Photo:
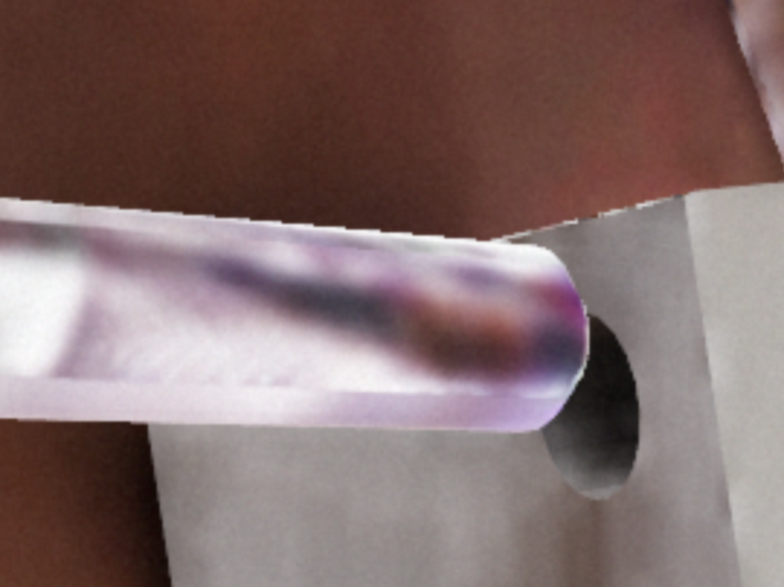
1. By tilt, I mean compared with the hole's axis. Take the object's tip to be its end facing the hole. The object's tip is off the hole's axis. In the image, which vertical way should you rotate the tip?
Up
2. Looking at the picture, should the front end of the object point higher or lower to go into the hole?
higher
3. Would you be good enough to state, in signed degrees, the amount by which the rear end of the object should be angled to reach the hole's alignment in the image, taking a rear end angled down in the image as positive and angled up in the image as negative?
+9°
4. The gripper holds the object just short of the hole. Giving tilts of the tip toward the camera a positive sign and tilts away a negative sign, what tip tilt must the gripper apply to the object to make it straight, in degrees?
+4°
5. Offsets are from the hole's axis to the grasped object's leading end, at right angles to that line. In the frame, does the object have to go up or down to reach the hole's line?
It has to go down in the frame.
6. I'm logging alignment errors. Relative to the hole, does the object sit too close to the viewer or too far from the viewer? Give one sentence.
It sits too close to the viewer.
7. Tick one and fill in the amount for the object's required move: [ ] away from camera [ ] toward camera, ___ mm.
Away from camera, 6 mm
